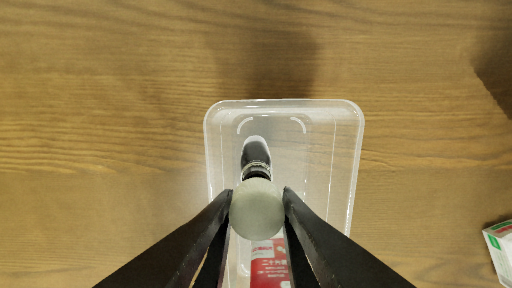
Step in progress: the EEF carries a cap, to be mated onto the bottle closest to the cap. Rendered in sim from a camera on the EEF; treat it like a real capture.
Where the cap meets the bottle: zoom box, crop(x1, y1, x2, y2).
crop(210, 130, 320, 240)
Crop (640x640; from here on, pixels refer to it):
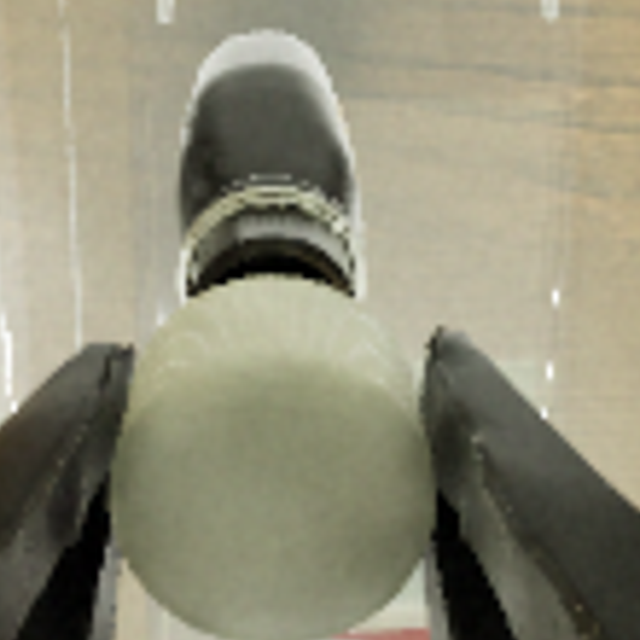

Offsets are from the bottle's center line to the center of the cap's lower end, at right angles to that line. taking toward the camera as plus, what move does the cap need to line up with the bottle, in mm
-7 mm

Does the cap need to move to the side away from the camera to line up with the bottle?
Yes

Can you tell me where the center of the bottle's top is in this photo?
(272, 317)

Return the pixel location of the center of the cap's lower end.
(273, 410)

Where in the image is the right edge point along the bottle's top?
(359, 315)

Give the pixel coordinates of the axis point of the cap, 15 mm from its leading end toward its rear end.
(272, 505)

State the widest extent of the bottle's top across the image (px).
173 px

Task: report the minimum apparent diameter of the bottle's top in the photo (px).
158 px

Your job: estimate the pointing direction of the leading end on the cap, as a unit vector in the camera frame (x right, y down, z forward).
[0.01, -0.19, 0.98]

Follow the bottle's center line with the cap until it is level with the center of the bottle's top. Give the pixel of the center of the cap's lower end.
(270, 274)
